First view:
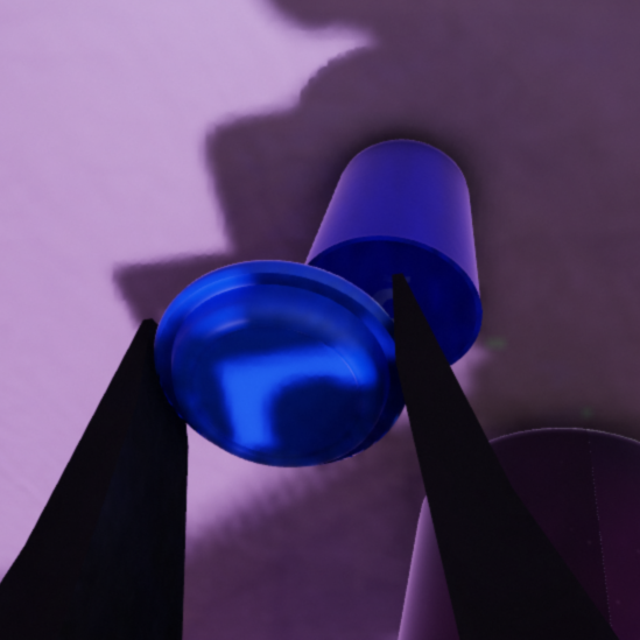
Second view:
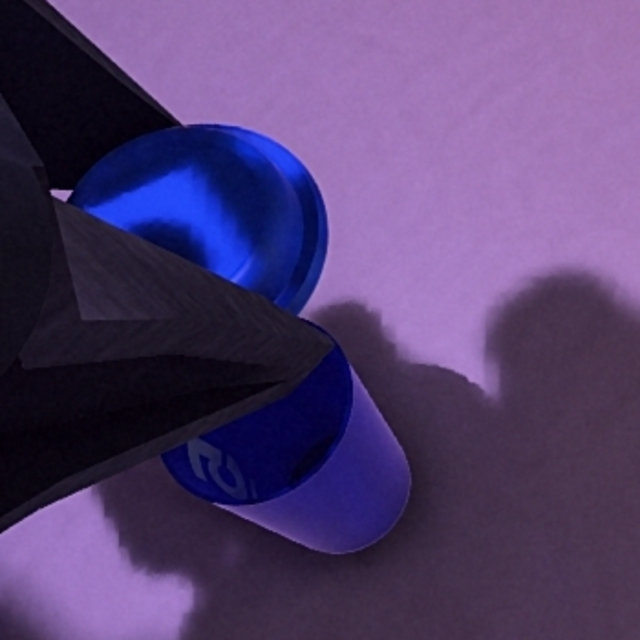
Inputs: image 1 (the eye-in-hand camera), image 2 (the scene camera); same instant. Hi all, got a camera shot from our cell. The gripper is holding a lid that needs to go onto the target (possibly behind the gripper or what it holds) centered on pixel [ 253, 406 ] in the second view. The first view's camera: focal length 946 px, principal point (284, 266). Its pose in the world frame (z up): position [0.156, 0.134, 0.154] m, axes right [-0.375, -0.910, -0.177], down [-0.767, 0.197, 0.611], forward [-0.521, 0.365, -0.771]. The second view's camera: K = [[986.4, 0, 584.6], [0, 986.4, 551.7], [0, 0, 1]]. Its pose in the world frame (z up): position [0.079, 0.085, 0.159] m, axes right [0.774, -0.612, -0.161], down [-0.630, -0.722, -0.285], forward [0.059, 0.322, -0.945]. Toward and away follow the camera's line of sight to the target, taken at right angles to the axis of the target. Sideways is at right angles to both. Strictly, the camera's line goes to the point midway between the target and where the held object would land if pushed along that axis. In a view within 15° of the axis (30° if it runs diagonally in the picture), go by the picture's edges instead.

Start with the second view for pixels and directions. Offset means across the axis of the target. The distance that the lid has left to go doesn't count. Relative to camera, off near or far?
Far

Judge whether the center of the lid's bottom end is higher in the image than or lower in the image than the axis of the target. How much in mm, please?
higher, 9.2 mm

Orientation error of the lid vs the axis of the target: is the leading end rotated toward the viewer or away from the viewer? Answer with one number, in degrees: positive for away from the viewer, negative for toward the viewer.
4

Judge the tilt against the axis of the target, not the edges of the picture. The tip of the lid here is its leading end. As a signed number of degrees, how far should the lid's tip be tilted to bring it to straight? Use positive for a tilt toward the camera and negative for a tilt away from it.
+4°

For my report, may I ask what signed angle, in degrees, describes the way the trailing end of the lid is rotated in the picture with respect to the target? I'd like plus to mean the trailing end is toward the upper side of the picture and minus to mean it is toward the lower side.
+3°

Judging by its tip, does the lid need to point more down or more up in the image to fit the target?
up

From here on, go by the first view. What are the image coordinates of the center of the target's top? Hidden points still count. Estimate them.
(385, 312)

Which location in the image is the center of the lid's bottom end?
(282, 363)

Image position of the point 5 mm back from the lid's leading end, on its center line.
(276, 385)

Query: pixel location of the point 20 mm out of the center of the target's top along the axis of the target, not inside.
(372, 400)

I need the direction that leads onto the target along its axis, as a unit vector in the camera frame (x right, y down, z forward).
[0.18, -0.61, 0.77]

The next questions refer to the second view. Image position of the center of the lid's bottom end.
(192, 254)

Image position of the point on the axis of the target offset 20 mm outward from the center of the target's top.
(177, 339)

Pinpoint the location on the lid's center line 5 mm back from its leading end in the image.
(174, 231)

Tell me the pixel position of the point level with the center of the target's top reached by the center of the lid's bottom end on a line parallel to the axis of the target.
(254, 320)

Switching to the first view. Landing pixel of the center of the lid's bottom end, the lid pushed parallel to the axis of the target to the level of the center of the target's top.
(301, 289)
